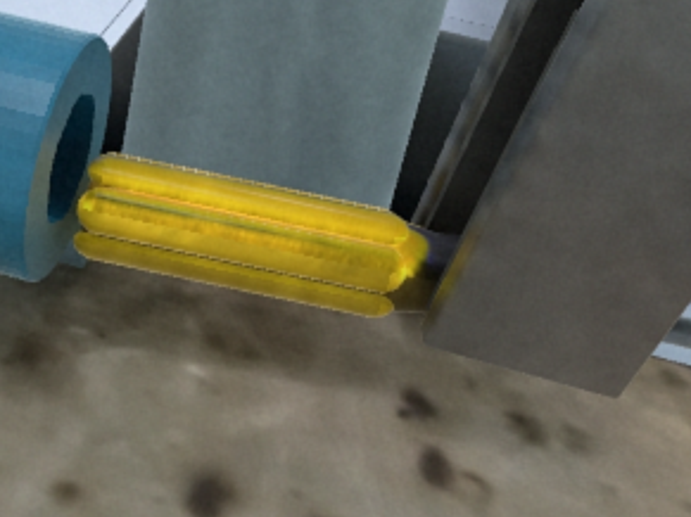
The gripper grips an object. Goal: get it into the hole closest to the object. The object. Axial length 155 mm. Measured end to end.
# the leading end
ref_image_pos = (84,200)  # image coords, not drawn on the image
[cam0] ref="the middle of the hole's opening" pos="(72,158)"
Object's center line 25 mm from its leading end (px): (241,234)
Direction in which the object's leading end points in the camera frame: [-0.98, -0.21, 0.00]
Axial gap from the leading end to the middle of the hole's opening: 1.5 mm
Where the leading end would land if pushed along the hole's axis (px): (74,198)
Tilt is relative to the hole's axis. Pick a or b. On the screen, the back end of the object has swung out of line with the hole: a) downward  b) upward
b
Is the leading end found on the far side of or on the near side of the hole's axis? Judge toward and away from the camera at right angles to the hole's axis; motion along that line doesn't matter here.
Far side
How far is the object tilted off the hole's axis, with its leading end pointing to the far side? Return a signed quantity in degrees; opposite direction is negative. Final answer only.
-6
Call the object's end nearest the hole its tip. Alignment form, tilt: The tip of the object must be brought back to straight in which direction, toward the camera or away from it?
The tip must be brought back 6° away from the camera.
